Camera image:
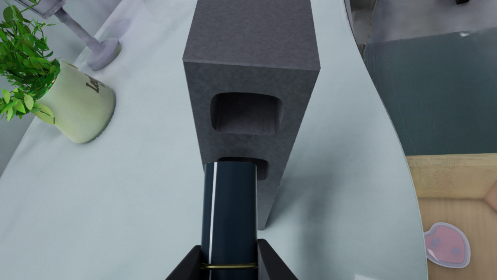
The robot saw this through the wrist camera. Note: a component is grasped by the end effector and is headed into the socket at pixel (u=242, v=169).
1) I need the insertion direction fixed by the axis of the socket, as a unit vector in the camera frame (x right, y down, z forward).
[0.04, -0.83, 0.55]
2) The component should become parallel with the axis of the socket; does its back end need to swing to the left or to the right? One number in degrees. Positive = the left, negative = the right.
+4
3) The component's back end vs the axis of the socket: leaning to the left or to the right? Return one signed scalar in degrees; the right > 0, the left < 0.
+4
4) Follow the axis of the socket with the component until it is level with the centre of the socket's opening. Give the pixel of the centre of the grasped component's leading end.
(231, 154)
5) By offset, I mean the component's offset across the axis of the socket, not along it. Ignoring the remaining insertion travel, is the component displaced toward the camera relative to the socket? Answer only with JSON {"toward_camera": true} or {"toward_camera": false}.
{"toward_camera": true}
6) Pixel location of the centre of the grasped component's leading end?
(230, 166)
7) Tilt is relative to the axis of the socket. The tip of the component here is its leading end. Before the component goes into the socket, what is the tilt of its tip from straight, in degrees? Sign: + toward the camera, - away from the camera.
+14°
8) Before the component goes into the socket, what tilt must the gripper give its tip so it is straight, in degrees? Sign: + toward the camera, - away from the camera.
-14°
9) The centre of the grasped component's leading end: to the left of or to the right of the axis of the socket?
left
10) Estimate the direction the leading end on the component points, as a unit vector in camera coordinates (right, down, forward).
[0.00, -0.95, 0.33]
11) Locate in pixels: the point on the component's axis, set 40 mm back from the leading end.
(229, 273)
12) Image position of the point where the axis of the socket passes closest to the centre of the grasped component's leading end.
(241, 181)
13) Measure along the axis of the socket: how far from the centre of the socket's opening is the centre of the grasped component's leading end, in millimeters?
6 mm
